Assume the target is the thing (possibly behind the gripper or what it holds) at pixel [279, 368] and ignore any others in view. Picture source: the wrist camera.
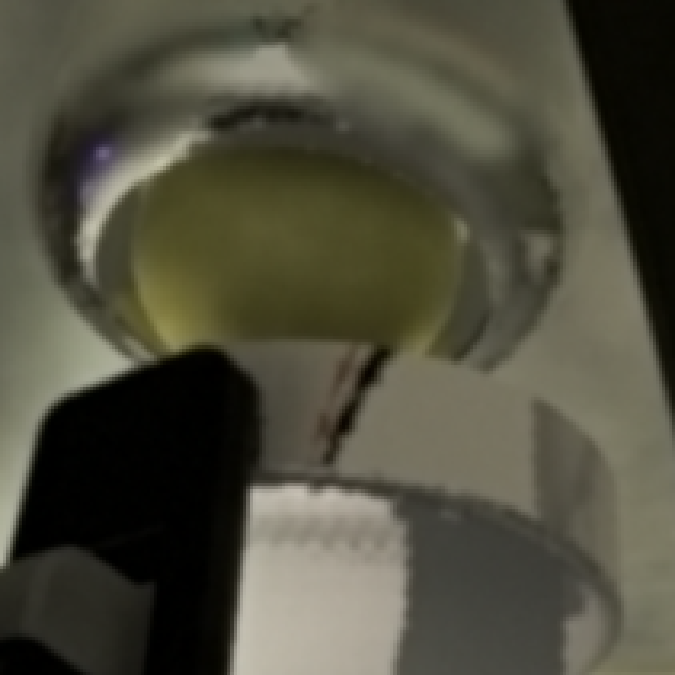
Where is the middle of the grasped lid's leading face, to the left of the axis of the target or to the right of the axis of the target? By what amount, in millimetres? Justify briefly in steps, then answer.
Leading end at (329, 512), target at (279, 368)
Gap along the axis ≈ 19.1 mm
Pushed straight on, it lands at (344, 376)
Its miss has a component of 65.4 px to the right
Scale that way ≈ 8.39 px/mm
Offset = 65.4 / 8.39 = 7.8 mm
So: right, 7.8 mm

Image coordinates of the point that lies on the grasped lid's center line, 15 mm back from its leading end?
(316, 632)

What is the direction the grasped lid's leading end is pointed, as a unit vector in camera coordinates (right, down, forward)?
[0.12, -0.62, 0.78]

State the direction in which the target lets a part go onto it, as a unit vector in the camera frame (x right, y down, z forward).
[0.13, -0.62, 0.78]

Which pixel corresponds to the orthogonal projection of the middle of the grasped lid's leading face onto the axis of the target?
(259, 504)
